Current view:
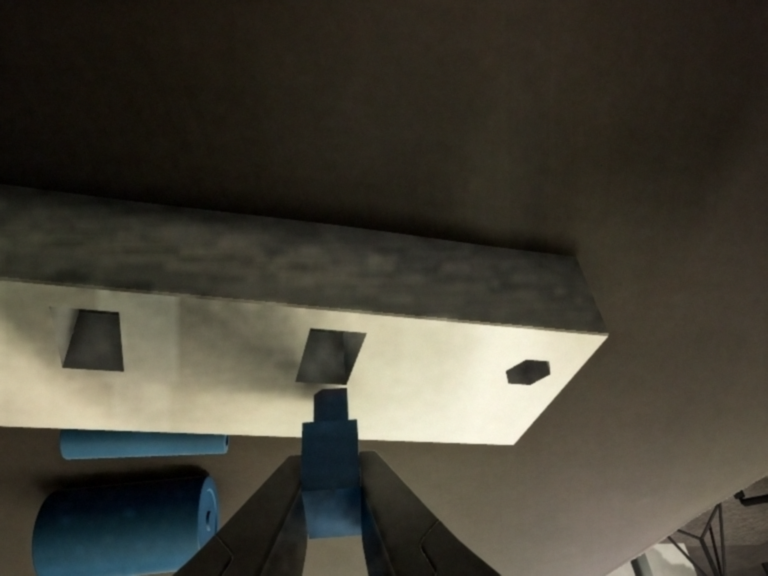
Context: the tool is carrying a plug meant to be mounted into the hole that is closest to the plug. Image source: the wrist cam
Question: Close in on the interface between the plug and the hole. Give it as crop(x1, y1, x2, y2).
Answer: crop(160, 220, 500, 560)
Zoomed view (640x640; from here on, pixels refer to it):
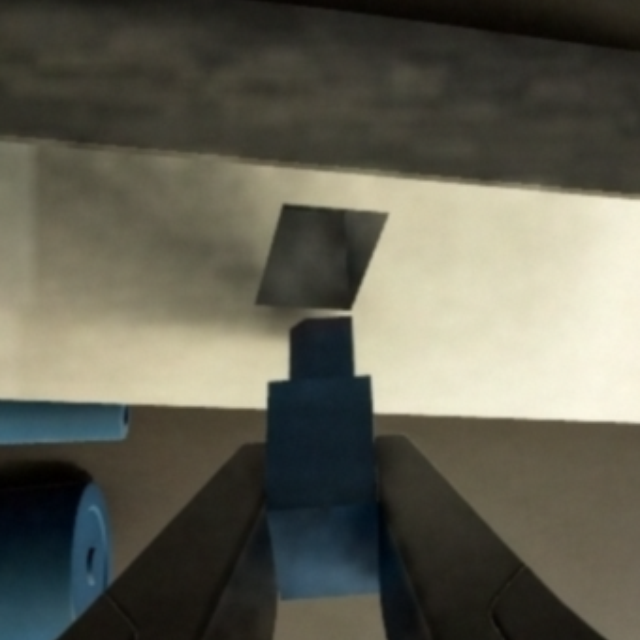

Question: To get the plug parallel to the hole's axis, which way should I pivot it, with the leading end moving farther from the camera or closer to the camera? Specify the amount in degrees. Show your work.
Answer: If it were straight, the plug would be seen about 60° from end-on
It's seen about 54° from end-on
Its back end leans 60 - 54 = 6° closer to the camera, so its leading end points farther from the camera
Final answer: 6° closer

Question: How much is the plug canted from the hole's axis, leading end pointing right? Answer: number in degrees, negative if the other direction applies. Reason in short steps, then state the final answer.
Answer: Leading end at [324, 357]
20 mm back along its center line: [325, 498]
If it were straight, that would be at [331, 506]
The difference has a component of 5.0 px left
At about 8.6 px/mm, that's 5.0 / 8.6 = 0.6 mm
Its back end leans asin(0.6 / 20) = 2° that way, so its leading end points right
Final answer: 2

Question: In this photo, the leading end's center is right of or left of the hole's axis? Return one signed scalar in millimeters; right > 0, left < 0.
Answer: 0.1

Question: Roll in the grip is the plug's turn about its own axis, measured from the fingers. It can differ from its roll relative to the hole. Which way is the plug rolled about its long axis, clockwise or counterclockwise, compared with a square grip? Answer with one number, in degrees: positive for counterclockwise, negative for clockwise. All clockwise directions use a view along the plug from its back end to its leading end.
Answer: 1

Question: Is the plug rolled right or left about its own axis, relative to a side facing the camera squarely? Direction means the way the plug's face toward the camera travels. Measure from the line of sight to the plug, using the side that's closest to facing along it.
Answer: left

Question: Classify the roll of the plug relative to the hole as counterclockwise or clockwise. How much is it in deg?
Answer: 15° counterclockwise

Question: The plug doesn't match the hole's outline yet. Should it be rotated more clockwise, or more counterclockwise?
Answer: It should be rotated more clockwise.

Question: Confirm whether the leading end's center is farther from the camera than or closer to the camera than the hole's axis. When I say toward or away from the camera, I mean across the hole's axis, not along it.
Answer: farther

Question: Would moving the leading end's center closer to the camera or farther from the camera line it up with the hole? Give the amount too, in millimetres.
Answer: 12.8 mm closer
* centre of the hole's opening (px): [319, 260]
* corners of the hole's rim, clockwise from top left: [283, 203], [389, 212], [350, 310], [254, 305]
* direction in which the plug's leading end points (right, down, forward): [-0.07, -0.68, 0.73]

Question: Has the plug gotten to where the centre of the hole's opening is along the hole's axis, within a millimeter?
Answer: no
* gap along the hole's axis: 6.2 mm
